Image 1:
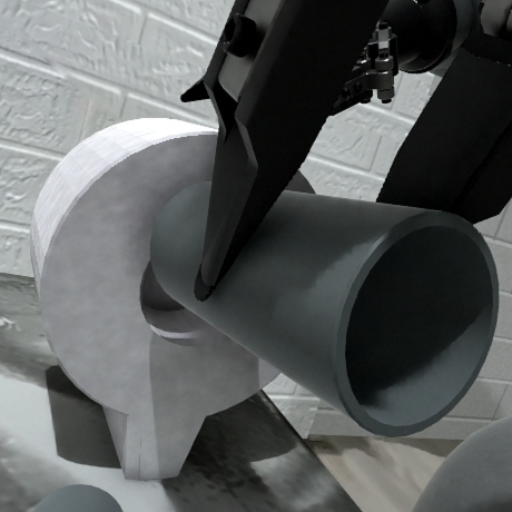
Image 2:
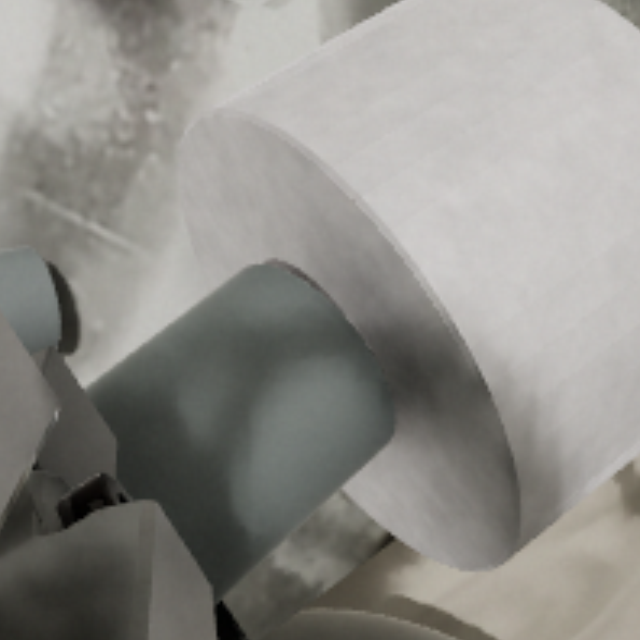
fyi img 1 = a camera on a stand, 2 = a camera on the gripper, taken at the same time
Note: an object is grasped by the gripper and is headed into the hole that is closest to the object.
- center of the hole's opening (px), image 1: (202, 287)
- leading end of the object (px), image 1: (210, 245)
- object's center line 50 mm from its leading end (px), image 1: (340, 295)
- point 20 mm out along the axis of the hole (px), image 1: (231, 317)
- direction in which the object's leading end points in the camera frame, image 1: [-0.47, -0.16, 0.87]
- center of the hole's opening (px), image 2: (321, 354)
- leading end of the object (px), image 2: (310, 359)
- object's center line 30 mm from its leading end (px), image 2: (154, 490)
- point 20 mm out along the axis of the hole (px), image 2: (222, 421)
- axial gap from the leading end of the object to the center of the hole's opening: 7.0 mm
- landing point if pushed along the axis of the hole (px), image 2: (348, 333)
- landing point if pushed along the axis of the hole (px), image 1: (200, 238)

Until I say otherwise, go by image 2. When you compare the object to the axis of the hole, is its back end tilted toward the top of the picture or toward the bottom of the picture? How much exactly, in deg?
down, 5 degrees

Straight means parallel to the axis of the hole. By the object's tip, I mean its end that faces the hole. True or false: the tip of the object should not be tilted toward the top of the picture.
True

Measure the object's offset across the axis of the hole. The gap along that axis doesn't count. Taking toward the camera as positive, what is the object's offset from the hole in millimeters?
14.4 mm

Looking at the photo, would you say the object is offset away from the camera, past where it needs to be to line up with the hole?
No

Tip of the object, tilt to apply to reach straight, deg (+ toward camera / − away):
6°

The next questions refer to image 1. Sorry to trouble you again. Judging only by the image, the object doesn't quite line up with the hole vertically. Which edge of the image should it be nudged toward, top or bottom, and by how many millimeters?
Bottom, 14.4 mm
